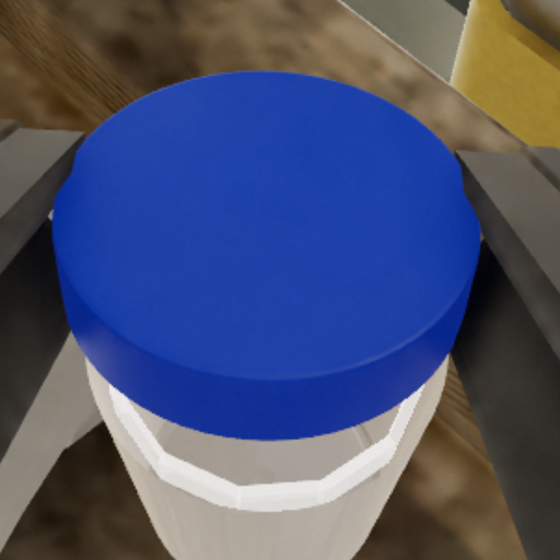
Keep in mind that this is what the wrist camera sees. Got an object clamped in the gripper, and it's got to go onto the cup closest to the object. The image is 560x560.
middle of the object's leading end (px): [265, 271]
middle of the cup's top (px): [267, 343]
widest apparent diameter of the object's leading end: 404 px
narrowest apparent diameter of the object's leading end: 304 px
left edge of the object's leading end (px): [63, 264]
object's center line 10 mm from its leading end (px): [267, 208]
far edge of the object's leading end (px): [268, 134]
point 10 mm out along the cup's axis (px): [268, 306]
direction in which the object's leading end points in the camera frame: [-0.04, 0.57, 0.82]
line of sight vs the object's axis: 42°
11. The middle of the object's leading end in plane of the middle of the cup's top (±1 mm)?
no
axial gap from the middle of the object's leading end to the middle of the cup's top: 11.8 mm
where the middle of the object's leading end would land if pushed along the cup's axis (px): [264, 318]
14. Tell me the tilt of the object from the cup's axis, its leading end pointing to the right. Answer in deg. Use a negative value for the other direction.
-1
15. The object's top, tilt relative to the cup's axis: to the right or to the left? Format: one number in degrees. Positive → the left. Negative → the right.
-1
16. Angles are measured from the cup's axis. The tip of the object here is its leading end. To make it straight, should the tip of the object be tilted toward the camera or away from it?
The tip should be tilted 12° away from the camera.
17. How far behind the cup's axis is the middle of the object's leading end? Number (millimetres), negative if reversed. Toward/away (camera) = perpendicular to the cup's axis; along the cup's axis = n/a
3.4
